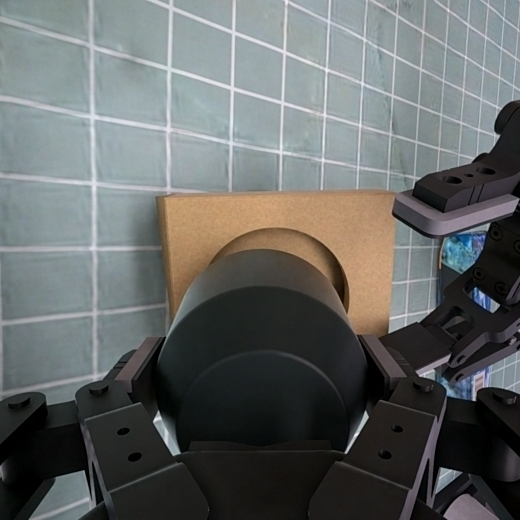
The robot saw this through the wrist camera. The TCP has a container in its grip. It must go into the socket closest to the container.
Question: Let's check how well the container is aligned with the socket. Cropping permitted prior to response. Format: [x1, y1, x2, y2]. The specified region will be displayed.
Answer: [100, 200, 420, 520]
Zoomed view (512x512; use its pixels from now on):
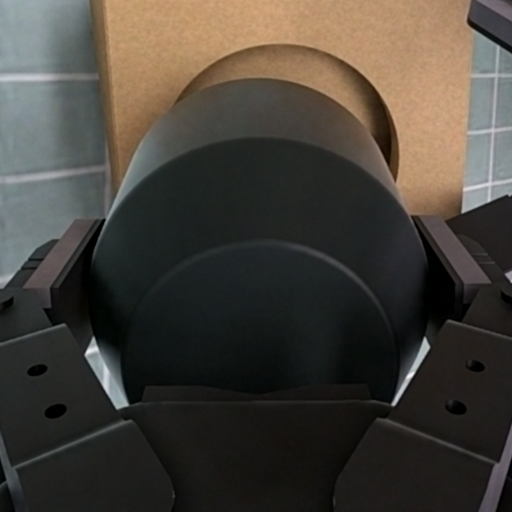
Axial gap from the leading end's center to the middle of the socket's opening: 25.3 mm
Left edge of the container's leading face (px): (124, 217)
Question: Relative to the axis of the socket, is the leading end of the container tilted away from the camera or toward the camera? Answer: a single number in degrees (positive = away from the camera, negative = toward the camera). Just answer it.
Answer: 1.3
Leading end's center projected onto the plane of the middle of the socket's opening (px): (257, 176)
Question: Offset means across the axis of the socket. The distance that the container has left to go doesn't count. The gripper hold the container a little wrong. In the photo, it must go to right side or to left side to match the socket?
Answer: Right side
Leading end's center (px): (258, 209)
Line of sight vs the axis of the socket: 20.4 degrees
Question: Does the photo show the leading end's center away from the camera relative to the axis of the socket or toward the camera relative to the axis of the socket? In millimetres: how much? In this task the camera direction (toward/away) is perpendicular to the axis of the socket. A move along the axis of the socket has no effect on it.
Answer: 4.4 mm away
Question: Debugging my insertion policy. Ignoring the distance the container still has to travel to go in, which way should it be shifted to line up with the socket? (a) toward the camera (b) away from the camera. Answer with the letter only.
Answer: a
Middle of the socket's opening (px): (279, 162)
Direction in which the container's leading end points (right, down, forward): [0.00, -0.22, 0.98]
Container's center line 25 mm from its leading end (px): (258, 250)
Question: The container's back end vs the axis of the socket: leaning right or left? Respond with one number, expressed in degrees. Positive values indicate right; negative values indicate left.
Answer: 0.1
